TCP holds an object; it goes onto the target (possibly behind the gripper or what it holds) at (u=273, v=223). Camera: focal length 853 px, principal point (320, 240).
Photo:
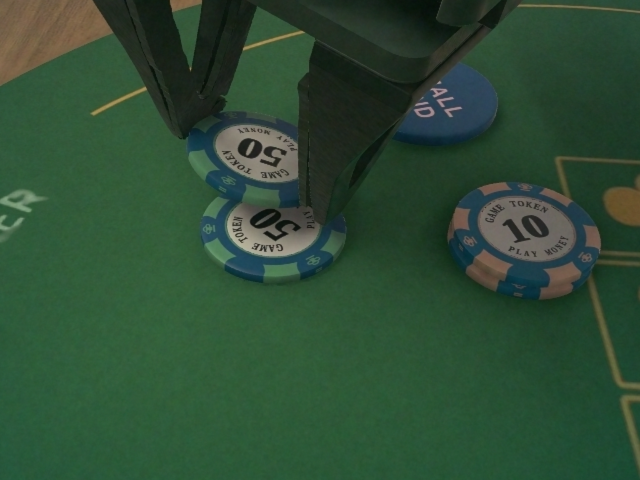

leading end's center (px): (258, 161)
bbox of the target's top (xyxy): [199, 177, 345, 276]
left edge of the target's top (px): (199, 224)
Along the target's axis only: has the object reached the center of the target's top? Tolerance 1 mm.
no
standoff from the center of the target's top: 12.8 mm
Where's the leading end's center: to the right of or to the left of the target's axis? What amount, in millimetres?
3.8 mm left
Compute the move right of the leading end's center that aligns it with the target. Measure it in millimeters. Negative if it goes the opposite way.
+3.8
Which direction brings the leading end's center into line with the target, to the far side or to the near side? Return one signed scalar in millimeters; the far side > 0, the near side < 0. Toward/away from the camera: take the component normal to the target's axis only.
-10.9
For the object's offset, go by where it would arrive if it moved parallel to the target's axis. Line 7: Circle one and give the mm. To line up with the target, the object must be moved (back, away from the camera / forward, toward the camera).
Forward, toward the camera, 10.9 mm
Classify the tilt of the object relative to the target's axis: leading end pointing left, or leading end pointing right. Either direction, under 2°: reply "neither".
left
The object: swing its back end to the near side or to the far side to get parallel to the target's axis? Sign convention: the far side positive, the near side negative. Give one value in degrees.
-2
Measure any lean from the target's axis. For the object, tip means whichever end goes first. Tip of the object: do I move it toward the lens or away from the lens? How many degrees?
Away from the lens, 2°
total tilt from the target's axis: 14°
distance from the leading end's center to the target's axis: 11.5 mm
